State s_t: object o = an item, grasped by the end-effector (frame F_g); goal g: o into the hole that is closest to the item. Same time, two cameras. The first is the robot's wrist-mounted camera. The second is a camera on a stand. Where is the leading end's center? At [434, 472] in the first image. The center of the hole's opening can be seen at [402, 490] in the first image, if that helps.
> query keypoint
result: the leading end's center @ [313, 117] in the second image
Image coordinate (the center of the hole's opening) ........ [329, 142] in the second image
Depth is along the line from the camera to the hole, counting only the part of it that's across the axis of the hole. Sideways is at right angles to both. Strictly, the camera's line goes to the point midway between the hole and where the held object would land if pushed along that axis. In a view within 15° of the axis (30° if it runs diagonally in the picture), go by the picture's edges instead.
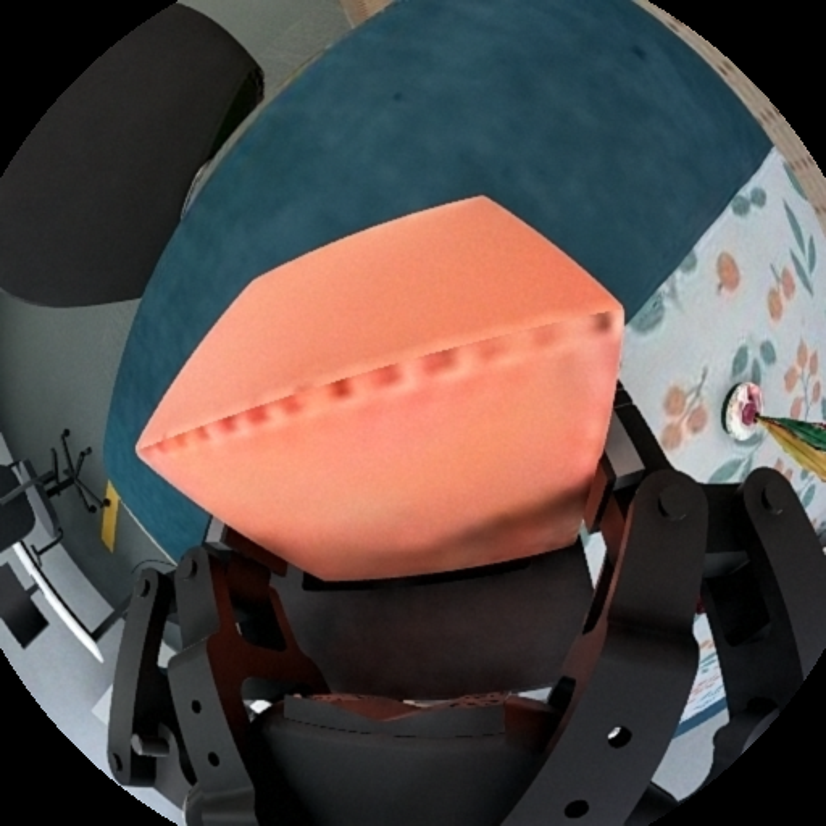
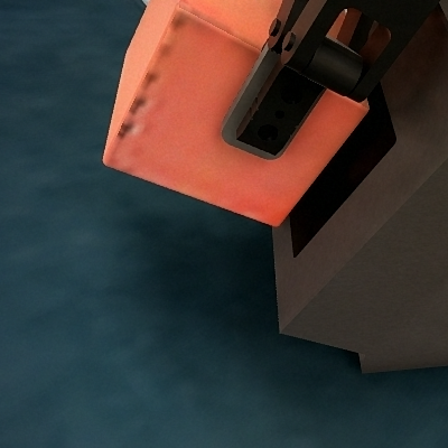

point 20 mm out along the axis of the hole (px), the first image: [379, 459]
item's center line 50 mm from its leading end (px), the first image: [372, 349]
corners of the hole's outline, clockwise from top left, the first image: [323, 437], [491, 394], [531, 567], [301, 591]
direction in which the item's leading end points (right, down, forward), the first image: [0.31, 0.66, 0.69]
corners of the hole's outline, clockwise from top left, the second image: [364, 29], [397, 141], [293, 259], [282, 142]
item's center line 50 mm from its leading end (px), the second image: [196, 59]
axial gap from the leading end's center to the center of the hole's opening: 6 mm
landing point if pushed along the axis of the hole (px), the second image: [325, 123]
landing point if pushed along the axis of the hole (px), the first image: [439, 481]
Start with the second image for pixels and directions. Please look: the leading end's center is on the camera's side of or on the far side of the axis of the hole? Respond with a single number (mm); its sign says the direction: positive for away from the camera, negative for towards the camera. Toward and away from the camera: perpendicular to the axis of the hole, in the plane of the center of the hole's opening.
12
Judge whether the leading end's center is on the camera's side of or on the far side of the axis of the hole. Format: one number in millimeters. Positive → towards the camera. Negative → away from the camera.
-12
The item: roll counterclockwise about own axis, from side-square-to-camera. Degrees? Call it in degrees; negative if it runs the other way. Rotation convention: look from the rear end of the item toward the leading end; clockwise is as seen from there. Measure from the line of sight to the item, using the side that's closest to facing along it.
-29.1
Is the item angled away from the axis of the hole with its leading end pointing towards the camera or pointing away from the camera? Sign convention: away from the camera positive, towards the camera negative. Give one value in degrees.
-1.1
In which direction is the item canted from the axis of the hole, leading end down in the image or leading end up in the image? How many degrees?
up, 0.4°
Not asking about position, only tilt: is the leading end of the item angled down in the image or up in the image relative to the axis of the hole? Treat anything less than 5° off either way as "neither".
neither
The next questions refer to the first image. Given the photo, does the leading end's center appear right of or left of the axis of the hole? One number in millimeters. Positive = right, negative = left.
12
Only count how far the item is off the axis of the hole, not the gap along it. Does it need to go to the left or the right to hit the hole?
left
